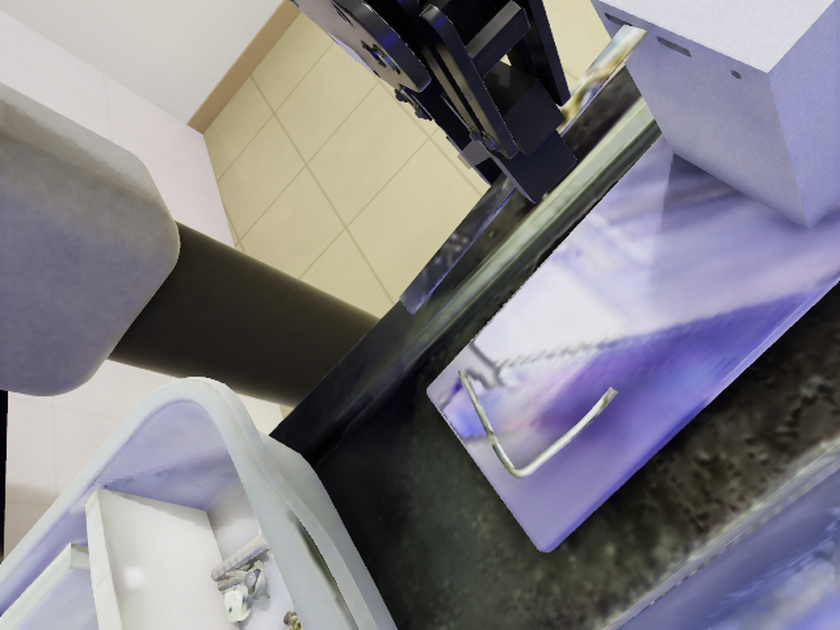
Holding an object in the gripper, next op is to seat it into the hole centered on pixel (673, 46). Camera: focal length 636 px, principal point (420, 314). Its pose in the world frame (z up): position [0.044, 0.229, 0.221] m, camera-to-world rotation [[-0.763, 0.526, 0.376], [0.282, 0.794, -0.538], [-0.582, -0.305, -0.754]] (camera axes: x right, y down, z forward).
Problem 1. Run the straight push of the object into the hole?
No. Roll the object 12 degrees clockwise, as seen from its tail end. Move the object 9.9 mm right and 4.0 mm towards the camera. Then slide it straight in.
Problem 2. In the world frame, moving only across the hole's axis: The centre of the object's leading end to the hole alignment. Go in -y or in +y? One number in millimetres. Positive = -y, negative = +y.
-9.6
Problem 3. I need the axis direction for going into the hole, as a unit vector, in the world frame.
[-0.95, -0.31, 0.00]
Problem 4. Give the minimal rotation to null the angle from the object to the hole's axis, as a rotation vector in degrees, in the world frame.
[0, 0, -1]
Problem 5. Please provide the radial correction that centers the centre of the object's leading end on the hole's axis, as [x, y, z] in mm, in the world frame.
[-3.1, 9.6, -3.3]
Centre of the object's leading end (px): (636, 28)
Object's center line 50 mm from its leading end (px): (506, 185)
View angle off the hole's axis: 71 degrees
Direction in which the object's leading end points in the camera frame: [0.63, -0.75, -0.19]
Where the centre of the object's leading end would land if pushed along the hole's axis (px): (639, 24)
